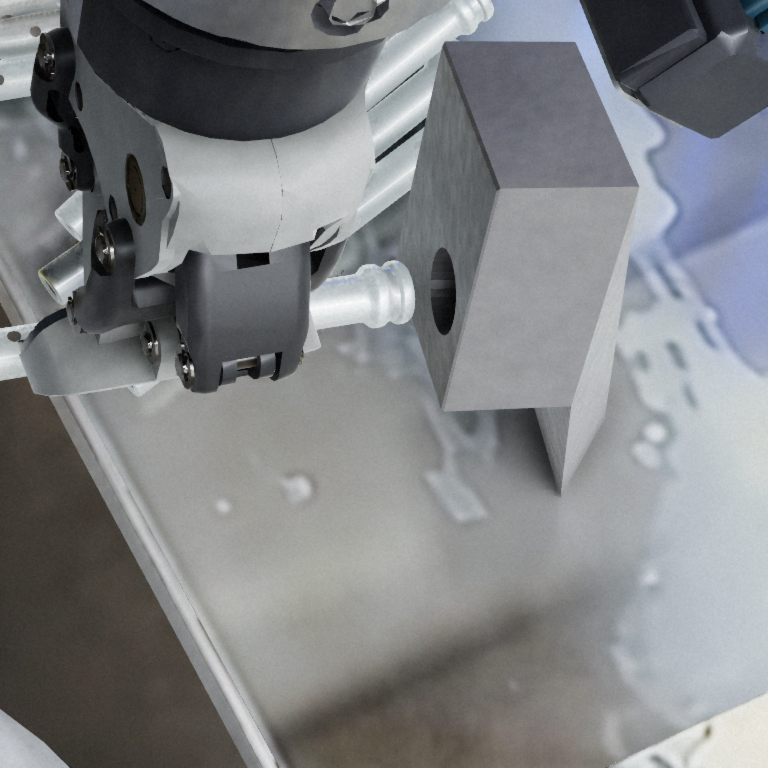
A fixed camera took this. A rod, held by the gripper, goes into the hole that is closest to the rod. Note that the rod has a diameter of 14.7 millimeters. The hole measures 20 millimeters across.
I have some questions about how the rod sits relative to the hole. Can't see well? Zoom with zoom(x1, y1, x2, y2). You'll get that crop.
zoom(270, 160, 500, 390)
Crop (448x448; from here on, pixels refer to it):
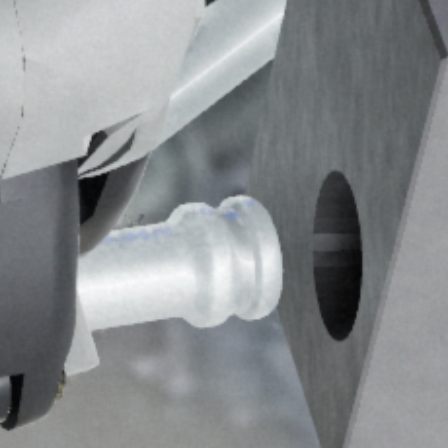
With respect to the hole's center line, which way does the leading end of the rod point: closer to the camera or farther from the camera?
farther
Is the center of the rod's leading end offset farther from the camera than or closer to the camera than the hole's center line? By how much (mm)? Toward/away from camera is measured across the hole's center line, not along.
10.6 mm farther
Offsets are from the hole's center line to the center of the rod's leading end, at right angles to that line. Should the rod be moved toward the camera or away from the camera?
toward the camera
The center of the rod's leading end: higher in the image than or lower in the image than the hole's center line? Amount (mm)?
0.3 mm higher
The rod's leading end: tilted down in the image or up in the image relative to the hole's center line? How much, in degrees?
7° up
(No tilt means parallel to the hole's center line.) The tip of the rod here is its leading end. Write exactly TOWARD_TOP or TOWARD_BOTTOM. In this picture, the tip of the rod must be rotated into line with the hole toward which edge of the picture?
TOWARD_BOTTOM
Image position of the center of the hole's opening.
[337, 255]
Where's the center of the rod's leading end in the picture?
[260, 255]
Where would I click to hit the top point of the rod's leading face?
[251, 193]
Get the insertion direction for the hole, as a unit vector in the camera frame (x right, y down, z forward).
[0.96, -0.04, 0.26]
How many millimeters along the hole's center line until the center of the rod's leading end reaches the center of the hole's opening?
6.4 mm
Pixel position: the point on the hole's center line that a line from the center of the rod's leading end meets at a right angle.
[284, 257]
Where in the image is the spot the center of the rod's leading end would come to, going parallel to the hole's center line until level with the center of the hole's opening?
[311, 254]
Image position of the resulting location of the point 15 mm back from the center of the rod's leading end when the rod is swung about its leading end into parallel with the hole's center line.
[137, 258]
